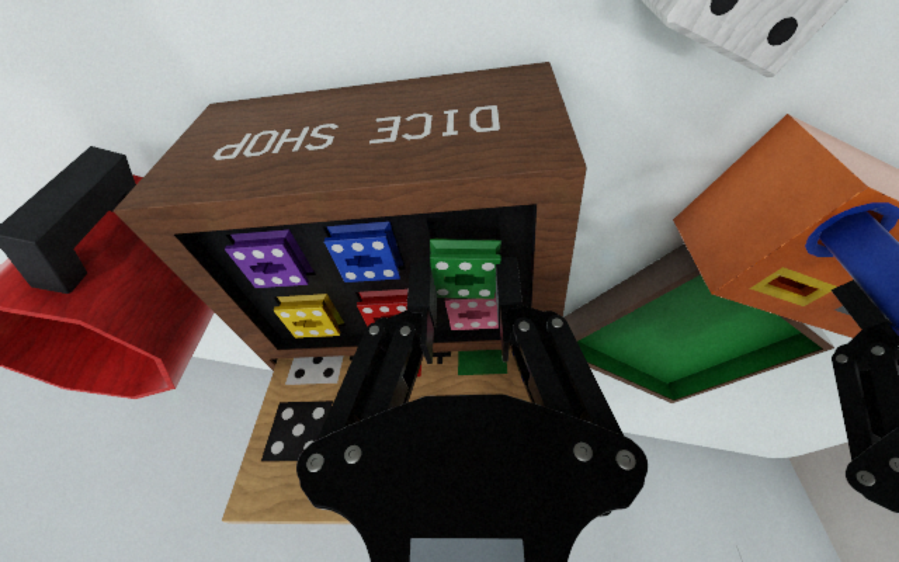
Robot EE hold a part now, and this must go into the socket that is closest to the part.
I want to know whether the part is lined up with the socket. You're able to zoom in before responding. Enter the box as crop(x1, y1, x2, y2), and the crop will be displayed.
crop(370, 160, 530, 320)
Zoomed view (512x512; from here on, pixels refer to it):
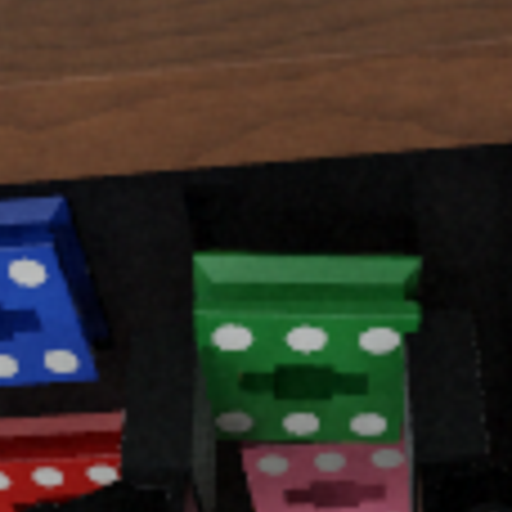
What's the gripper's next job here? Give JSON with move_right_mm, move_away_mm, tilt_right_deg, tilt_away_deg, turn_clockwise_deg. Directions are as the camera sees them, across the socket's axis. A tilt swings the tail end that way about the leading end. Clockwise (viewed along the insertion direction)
{"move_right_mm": 0.5, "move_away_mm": 0.1, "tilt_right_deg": 0, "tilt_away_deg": -4, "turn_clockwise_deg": -8}
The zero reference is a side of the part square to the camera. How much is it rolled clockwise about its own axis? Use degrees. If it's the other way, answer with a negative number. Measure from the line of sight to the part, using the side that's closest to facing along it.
+2
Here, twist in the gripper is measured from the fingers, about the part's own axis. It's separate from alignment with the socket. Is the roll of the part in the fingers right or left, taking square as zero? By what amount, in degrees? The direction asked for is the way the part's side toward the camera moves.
Right, 6 deg
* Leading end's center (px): (303, 312)
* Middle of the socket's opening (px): (307, 260)
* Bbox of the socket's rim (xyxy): [180, 166, 421, 341]
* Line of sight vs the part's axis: 50 deg
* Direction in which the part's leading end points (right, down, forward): [0.02, -0.80, 0.60]
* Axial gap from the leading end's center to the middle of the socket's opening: 9 mm
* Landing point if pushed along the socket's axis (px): (303, 260)
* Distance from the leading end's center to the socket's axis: 0 mm
